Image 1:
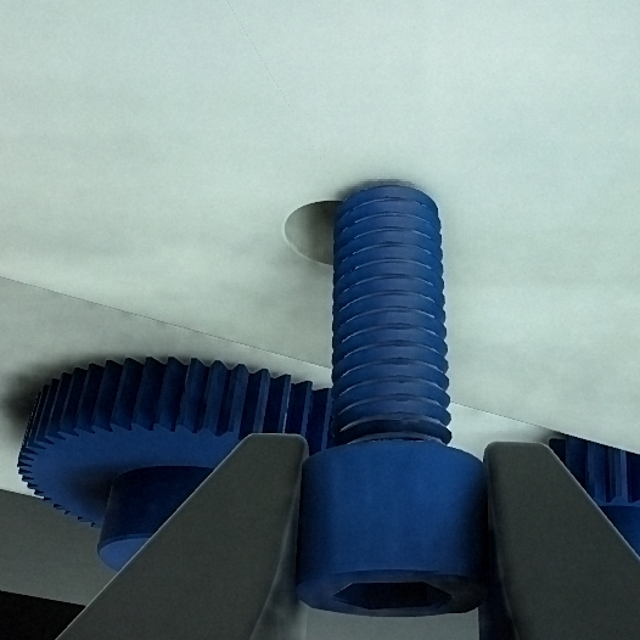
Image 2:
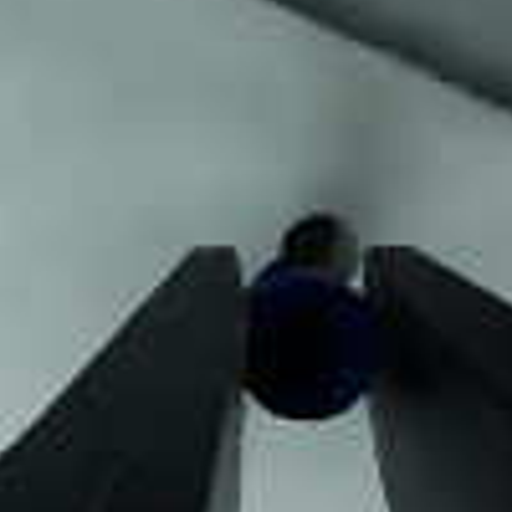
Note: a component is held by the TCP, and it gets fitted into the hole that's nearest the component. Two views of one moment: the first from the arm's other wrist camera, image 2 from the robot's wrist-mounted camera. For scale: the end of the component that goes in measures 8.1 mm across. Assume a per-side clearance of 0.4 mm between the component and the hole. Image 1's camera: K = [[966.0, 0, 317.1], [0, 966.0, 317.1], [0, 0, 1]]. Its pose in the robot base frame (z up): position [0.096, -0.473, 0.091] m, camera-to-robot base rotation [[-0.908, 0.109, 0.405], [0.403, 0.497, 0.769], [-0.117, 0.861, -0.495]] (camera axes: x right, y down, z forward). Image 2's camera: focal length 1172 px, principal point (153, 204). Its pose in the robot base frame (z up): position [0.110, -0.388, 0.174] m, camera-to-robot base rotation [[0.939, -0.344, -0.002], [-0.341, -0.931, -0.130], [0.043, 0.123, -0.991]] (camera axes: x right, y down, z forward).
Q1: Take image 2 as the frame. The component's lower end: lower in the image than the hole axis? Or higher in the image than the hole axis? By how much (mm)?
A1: Lower, 4.3 mm
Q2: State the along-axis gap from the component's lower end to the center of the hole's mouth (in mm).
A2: 1.0 mm
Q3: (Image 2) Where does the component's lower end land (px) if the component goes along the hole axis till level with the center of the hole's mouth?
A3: (286, 293)
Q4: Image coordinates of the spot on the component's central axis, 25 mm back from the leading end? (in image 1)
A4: (392, 543)
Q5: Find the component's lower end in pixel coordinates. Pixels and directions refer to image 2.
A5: (287, 294)
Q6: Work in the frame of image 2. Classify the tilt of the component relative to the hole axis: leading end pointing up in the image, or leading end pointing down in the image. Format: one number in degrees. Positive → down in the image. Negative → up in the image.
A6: 1
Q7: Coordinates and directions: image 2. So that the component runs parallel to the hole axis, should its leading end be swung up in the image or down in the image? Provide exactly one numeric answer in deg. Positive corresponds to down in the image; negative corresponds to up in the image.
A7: -1
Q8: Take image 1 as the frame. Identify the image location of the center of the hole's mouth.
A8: (340, 236)
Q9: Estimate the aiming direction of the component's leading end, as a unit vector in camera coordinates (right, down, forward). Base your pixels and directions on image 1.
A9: [0.02, -0.88, 0.48]
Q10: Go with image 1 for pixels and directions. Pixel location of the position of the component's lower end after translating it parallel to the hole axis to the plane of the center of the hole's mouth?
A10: (387, 206)
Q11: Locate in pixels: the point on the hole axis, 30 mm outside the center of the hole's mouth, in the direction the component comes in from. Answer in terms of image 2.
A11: (386, 312)
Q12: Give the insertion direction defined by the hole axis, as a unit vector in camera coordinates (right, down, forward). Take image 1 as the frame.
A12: [0.12, -0.86, 0.49]
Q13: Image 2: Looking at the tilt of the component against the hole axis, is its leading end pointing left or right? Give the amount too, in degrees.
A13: Right, 6°
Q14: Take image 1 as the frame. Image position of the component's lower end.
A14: (386, 217)
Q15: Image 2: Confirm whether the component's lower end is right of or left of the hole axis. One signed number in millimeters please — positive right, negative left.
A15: -3.8
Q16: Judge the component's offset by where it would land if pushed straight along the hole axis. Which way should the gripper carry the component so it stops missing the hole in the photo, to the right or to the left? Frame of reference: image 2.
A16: It should carry it to the right.
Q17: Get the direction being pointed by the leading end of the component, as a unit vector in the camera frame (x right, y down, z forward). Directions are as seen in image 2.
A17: [0.05, -0.10, 0.99]
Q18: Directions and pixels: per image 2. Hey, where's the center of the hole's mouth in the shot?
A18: (321, 254)
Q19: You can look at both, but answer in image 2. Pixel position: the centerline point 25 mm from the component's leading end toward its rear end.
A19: (304, 343)
